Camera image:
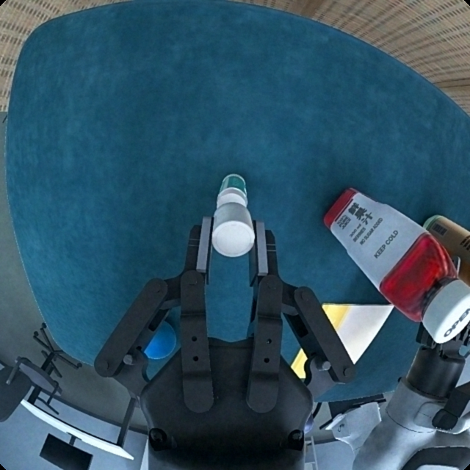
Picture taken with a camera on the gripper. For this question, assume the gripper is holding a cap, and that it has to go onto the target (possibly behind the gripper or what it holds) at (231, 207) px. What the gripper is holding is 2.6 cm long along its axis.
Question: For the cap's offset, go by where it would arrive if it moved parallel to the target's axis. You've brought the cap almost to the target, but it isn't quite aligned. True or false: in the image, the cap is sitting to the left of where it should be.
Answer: False
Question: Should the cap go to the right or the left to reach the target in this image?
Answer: The left
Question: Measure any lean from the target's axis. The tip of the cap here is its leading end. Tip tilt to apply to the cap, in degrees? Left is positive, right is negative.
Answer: -4°
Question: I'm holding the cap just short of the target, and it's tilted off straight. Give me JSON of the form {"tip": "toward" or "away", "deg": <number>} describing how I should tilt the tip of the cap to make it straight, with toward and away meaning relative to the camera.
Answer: {"tip": "away", "deg": 8}
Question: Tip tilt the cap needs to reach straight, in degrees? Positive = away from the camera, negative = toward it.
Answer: +8°
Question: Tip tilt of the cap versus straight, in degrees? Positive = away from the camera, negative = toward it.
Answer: -8°
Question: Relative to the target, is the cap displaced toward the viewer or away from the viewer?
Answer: Away from the viewer
